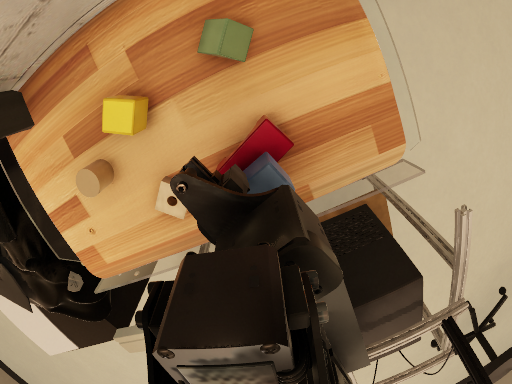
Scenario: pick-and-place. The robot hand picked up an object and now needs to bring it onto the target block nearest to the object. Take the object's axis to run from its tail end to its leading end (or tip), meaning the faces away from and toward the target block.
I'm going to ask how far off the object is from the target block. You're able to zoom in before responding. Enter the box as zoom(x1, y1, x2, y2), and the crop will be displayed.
zoom(150, 40, 380, 270)
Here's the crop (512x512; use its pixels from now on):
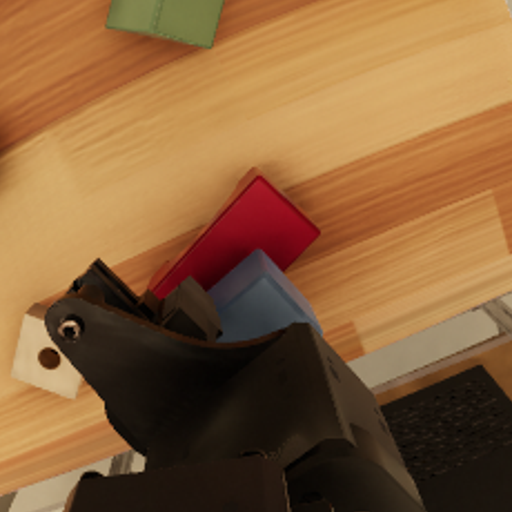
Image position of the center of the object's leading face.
[219, 330]
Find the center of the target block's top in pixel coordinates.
[229, 269]
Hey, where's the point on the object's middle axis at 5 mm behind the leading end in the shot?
[219, 336]
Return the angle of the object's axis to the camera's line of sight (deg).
23°
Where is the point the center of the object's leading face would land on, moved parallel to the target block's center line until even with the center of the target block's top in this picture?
[219, 328]
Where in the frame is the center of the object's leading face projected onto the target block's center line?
[229, 271]
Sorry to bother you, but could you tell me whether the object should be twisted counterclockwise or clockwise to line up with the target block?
Counterclockwise
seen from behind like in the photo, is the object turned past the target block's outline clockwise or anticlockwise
clockwise
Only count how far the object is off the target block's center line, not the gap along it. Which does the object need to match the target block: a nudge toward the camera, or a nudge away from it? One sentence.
It needs a nudge toward the camera.
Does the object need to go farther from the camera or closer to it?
Closer to the camera, by 21 mm.
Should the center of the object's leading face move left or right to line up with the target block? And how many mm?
right, 3 mm
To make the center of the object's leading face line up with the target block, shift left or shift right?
right
